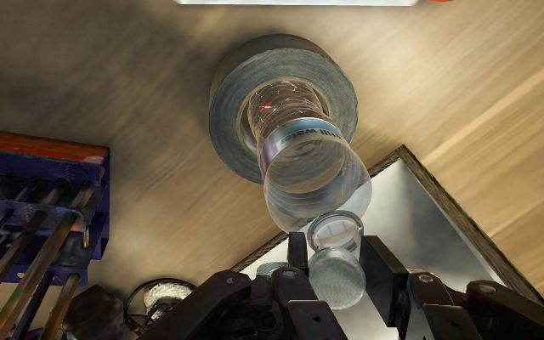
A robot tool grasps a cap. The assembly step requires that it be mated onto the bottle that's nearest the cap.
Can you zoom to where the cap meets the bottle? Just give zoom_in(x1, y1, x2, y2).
zoom_in(250, 190, 400, 340)
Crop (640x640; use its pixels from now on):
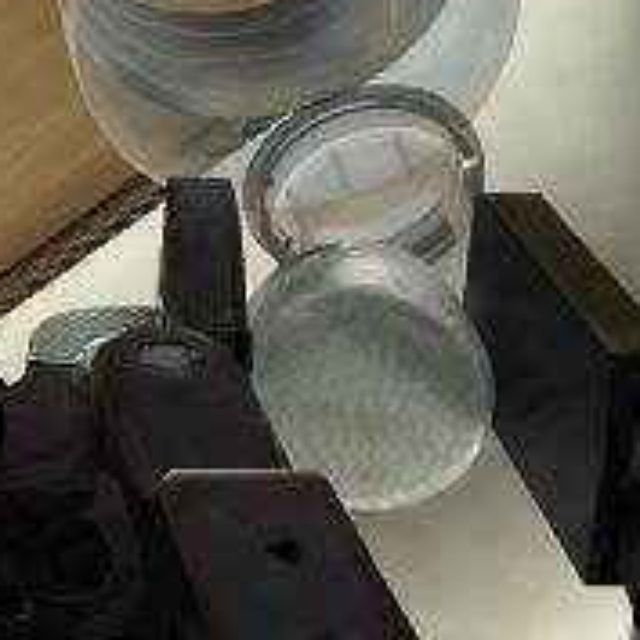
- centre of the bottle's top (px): (387, 245)

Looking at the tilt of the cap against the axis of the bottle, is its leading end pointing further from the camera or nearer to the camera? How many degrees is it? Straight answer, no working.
further, 19°

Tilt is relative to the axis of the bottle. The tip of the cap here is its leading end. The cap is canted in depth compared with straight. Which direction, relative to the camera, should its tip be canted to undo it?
Toward the camera
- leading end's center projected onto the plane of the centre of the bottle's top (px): (317, 254)
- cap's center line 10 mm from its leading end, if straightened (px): (377, 430)

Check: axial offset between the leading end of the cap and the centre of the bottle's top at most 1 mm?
no
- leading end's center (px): (351, 354)
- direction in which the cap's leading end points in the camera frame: [-0.02, -0.25, 0.97]

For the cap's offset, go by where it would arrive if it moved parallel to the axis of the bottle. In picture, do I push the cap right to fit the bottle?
Yes

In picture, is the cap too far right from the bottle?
No
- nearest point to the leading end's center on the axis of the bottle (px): (426, 344)
